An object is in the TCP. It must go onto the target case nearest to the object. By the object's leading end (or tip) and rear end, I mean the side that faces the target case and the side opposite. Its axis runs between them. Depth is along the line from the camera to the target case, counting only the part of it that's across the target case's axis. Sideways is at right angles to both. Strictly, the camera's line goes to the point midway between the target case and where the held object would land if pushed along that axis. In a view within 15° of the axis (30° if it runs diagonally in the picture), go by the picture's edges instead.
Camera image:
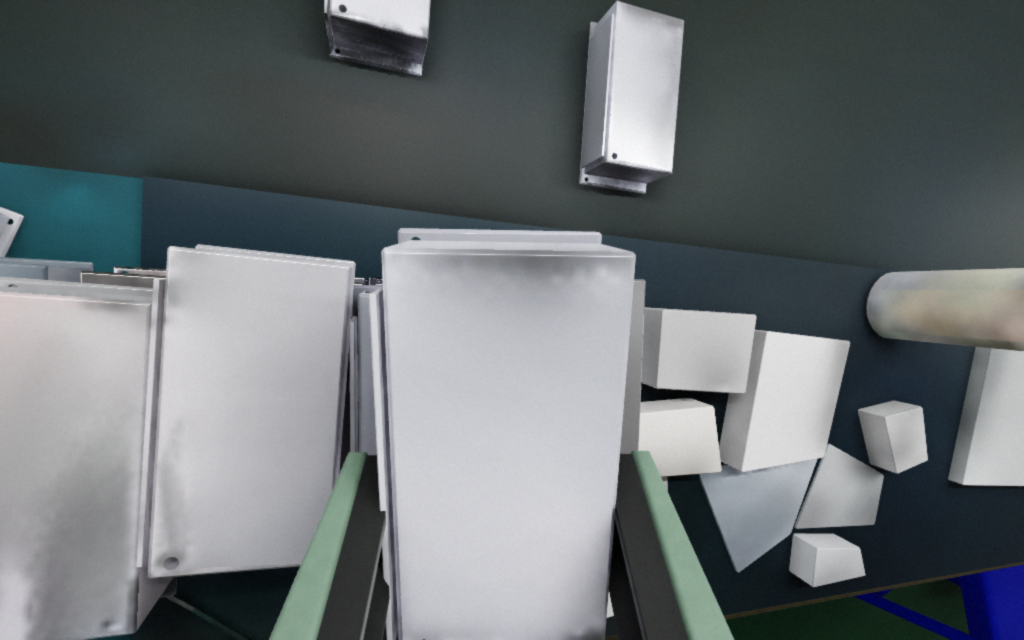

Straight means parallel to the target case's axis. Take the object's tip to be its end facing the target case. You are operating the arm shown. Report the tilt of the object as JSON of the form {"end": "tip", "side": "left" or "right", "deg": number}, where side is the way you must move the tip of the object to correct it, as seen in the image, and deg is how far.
{"end": "tip", "side": "left", "deg": 17}

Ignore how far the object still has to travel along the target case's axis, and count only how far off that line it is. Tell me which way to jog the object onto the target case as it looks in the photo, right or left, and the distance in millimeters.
Left, 20.0 millimeters

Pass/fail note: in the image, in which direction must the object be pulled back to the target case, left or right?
Left

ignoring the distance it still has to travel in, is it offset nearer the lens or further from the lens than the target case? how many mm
nearer the lens, 3.8 mm

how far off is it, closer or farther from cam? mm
closer, 3.8 mm
